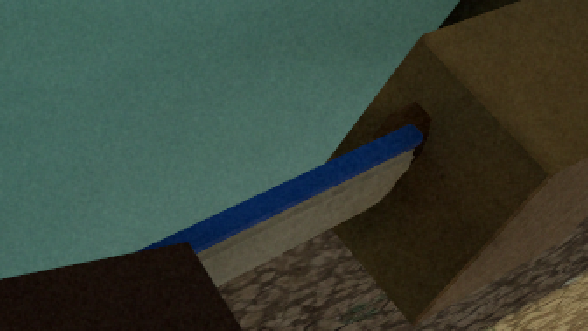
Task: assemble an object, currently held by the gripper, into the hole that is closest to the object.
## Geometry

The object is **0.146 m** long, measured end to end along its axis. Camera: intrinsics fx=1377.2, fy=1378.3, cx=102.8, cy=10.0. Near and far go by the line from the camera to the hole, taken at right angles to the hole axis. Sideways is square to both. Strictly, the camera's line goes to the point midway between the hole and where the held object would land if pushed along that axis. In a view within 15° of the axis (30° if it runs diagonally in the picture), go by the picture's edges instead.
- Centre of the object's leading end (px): (397, 160)
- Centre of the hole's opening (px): (394, 147)
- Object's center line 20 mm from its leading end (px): (295, 210)
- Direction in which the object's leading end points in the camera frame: [0.72, -0.21, 0.66]
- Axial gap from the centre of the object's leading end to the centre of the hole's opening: 0.08 cm
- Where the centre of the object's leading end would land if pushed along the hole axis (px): (401, 158)
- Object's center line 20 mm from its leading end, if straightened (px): (292, 207)
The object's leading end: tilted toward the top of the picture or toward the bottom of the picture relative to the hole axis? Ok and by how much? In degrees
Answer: 1° up
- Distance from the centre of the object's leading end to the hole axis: 0.17 cm
